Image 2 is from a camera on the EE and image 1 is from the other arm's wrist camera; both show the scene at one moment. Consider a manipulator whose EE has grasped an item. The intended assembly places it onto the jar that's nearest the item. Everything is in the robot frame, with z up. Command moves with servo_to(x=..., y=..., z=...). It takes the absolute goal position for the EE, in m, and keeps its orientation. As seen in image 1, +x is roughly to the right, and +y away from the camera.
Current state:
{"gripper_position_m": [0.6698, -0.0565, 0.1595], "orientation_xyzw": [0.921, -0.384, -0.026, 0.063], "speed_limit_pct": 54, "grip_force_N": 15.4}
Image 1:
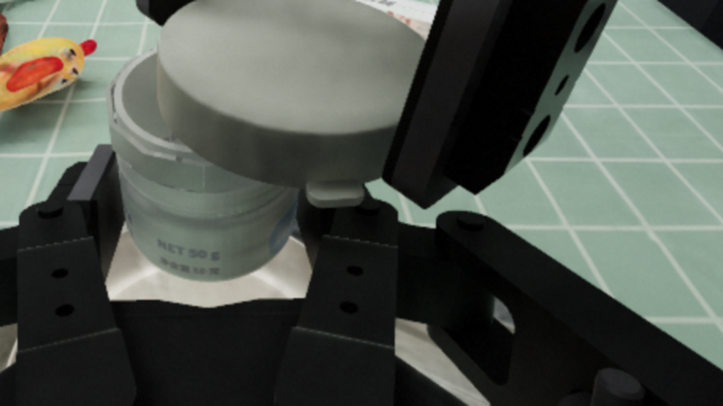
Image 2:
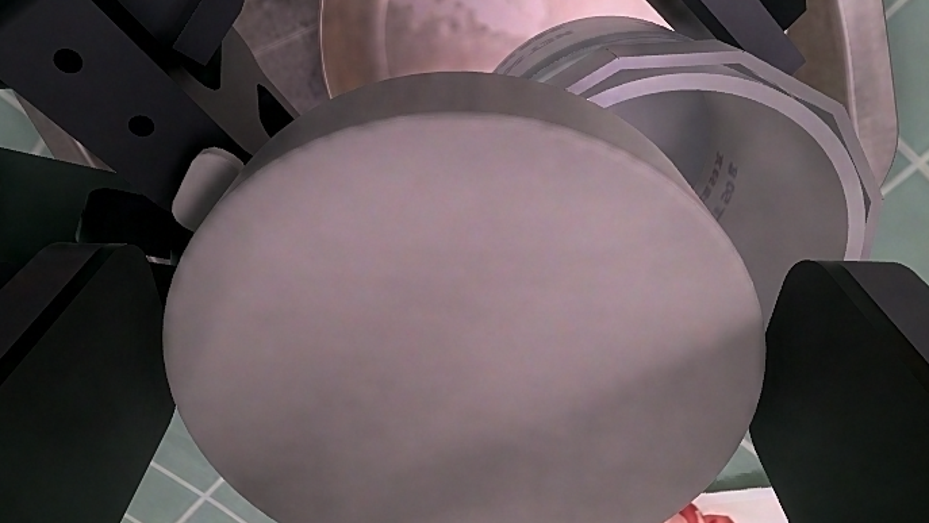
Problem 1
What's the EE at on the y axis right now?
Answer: -0.0565

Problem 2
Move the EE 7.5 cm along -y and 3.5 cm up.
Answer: servo_to(x=0.6698, y=-0.1315, z=0.1945)

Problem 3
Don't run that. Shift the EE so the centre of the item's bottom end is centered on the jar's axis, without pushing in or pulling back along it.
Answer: servo_to(x=0.6514, y=-0.0368, z=0.1595)
